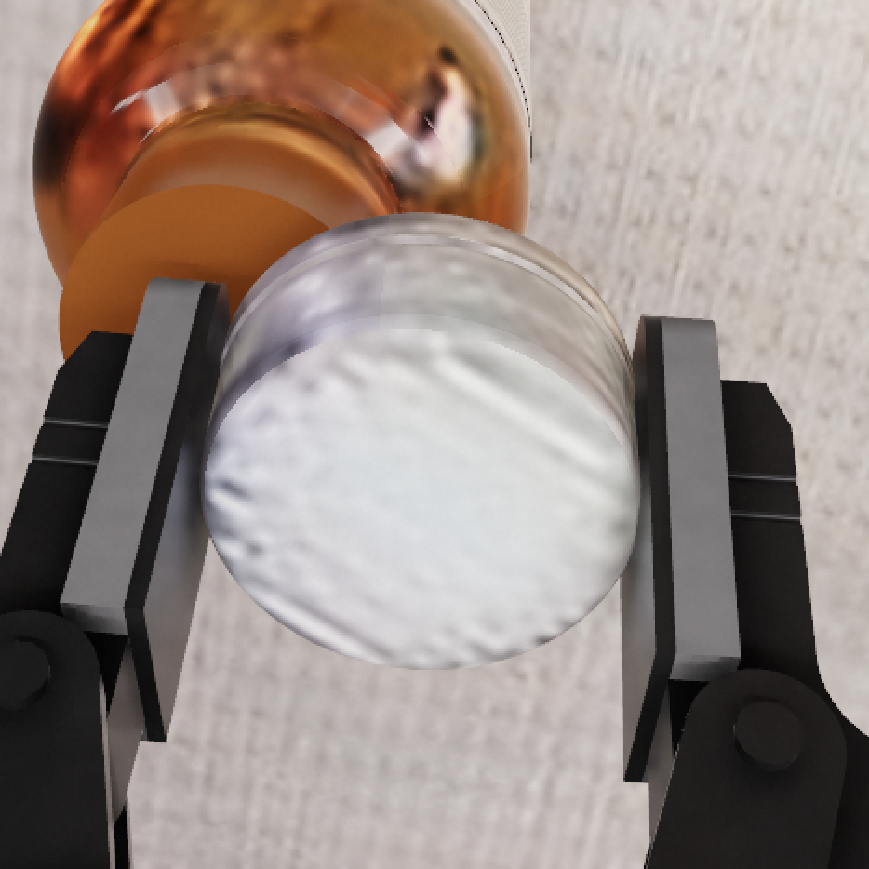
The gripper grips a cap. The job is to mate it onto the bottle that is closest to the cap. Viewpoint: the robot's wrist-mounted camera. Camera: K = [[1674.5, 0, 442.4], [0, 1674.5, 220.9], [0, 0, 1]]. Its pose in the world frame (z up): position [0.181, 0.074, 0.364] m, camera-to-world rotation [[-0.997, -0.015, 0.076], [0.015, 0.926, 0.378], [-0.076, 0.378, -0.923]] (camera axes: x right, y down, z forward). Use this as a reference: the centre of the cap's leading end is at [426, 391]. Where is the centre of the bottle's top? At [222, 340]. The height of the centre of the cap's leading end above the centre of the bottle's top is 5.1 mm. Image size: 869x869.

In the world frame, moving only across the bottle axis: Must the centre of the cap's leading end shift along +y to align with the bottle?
No
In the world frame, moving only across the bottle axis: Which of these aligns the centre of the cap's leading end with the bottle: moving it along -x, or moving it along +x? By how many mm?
+x, 21.3 mm
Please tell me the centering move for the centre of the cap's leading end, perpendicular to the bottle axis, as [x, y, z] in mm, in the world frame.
[21.3, -2.6, 0.0]
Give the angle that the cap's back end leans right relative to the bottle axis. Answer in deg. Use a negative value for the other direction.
+3
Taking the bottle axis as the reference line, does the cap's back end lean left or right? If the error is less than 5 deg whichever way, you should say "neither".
neither
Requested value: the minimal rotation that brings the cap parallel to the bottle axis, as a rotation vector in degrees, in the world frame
[7, 1, 0]
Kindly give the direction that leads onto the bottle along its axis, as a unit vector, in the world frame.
[0.00, 0.00, -1.00]
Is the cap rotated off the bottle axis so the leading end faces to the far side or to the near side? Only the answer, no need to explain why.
Near side
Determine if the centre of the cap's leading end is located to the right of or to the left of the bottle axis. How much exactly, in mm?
Right, 21.1 mm
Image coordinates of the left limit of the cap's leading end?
[226, 336]
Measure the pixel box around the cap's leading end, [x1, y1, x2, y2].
[222, 210, 634, 550]
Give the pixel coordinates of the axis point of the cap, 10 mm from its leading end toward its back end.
[419, 453]
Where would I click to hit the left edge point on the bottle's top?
[60, 290]
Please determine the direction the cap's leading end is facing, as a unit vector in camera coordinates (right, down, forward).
[0.06, -0.49, 0.87]
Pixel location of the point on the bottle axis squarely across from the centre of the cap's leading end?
[212, 362]
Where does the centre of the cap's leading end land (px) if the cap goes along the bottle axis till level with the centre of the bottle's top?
[431, 367]
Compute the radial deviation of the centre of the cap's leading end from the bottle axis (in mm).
21.4 mm
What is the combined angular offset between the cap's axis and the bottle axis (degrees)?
7 deg
